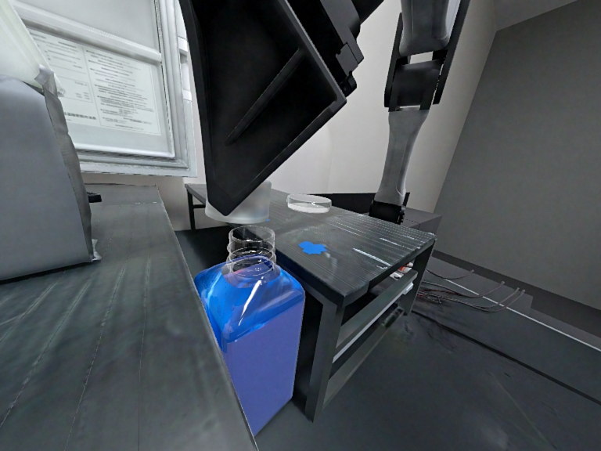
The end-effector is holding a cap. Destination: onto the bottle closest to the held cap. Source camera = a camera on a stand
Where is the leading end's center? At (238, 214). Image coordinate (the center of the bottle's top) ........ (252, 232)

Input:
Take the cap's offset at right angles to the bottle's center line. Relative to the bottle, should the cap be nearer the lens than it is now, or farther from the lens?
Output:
Farther
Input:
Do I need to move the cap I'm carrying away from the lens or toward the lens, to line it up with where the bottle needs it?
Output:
I need to move it away from the lens.
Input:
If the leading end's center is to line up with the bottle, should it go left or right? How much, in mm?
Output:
Right, 9.5 mm
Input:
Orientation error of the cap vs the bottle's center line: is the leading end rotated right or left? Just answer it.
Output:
Left
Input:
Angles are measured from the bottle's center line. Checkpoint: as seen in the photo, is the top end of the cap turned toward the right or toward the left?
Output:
right
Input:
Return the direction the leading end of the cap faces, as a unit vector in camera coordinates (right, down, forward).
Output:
[-0.18, 0.94, 0.28]
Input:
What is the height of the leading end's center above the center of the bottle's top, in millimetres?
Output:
15.2 mm
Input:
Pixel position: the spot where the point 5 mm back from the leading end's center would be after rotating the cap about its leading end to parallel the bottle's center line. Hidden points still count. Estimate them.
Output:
(238, 207)
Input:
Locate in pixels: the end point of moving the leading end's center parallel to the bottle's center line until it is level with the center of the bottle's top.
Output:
(238, 235)
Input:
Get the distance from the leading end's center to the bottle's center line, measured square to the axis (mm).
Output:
10.8 mm
